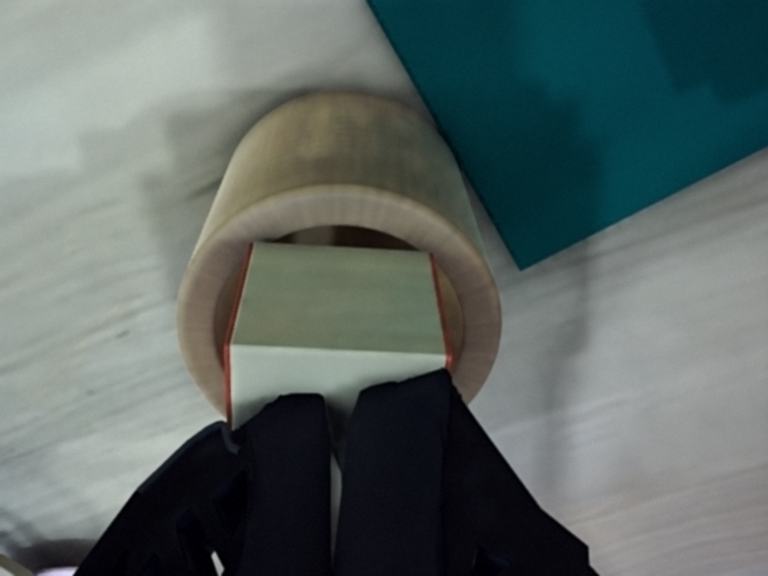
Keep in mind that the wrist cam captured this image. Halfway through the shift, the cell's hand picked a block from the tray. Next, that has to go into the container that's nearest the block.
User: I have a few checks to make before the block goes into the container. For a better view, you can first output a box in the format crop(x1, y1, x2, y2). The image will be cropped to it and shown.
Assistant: crop(140, 0, 570, 430)
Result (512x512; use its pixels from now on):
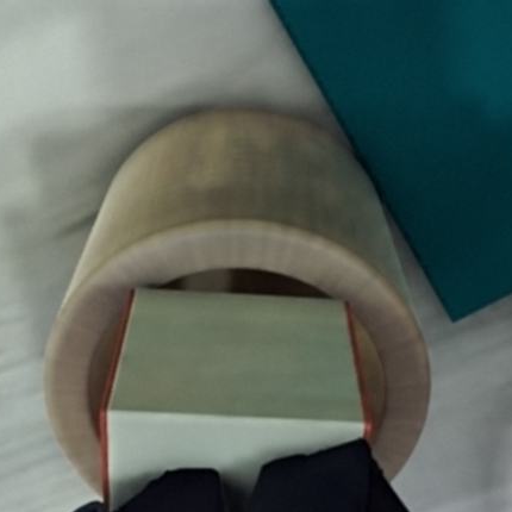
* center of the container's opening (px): [238, 403]
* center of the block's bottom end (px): [235, 379]
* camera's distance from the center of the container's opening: 13.5 cm
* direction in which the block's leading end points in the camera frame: [-0.03, -0.53, 0.85]
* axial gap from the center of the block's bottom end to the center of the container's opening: 1.0 mm
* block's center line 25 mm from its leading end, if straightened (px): [231, 489]
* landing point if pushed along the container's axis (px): [235, 375]

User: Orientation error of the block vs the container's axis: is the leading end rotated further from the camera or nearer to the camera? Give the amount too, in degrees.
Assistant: nearer, 2 degrees

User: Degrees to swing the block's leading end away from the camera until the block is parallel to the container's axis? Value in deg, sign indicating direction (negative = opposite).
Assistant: 2

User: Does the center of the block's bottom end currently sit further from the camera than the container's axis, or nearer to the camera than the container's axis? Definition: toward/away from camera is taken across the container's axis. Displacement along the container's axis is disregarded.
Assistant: nearer

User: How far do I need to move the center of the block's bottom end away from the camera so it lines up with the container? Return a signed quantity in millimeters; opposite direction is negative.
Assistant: 4.9

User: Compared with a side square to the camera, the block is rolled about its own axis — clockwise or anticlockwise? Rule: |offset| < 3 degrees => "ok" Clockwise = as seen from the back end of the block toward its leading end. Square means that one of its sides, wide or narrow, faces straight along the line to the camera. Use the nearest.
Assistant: ok
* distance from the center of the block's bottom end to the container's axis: 4.9 mm
